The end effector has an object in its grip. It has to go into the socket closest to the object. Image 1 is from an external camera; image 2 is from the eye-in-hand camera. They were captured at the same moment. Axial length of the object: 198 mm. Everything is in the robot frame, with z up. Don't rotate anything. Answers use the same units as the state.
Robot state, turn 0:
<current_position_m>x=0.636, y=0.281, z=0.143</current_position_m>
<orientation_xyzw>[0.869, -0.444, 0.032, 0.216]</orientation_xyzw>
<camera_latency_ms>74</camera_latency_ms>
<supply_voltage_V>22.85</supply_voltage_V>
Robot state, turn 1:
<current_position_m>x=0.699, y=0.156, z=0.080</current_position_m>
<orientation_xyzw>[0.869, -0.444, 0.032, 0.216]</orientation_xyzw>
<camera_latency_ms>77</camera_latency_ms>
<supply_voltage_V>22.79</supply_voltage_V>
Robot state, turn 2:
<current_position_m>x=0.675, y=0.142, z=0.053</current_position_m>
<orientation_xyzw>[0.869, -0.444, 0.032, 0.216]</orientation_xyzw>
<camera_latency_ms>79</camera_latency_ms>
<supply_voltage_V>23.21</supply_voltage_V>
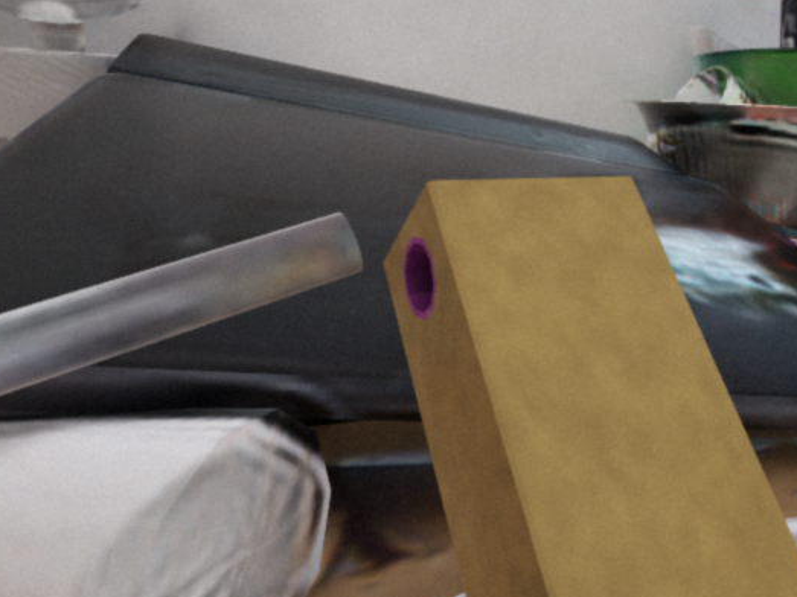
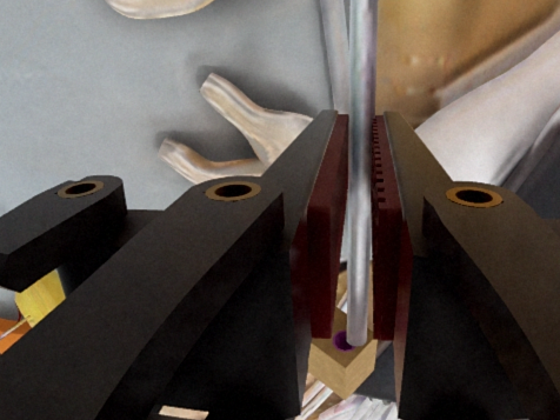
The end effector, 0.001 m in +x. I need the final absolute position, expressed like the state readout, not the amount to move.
x=0.676, y=0.142, z=0.053

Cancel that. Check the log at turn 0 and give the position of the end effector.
x=0.636, y=0.281, z=0.143
